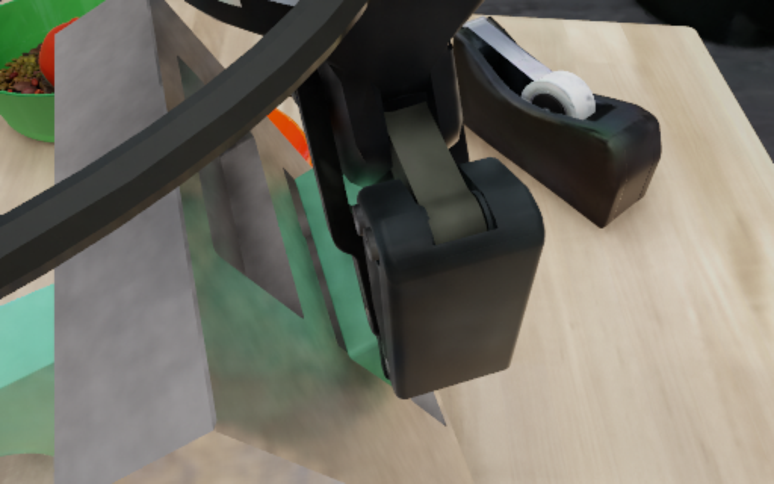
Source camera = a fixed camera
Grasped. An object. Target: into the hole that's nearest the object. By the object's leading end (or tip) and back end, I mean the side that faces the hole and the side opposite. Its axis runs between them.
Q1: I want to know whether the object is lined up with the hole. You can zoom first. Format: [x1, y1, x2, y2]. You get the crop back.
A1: [160, 60, 550, 450]
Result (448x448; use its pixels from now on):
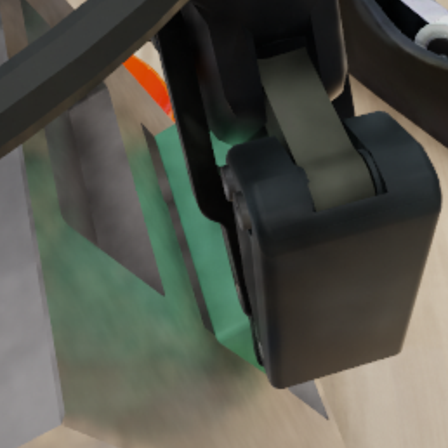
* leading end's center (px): (212, 255)
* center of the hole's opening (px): (200, 243)
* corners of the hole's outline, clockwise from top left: (139, 121), (199, 184), (265, 373), (201, 325)
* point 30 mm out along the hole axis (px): (286, 196)
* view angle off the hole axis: 76°
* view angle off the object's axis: 75°
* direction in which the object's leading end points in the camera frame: [-0.86, 0.48, 0.18]
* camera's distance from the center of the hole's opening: 23.2 cm
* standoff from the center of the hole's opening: 1.8 mm
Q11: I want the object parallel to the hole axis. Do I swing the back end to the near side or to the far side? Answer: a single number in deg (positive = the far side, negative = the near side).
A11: +1
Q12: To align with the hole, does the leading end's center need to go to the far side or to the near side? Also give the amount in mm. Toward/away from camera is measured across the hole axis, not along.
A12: far side, 2.1 mm
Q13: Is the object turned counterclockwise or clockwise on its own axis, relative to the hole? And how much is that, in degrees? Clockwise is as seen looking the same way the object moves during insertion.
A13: counterclockwise, 1°
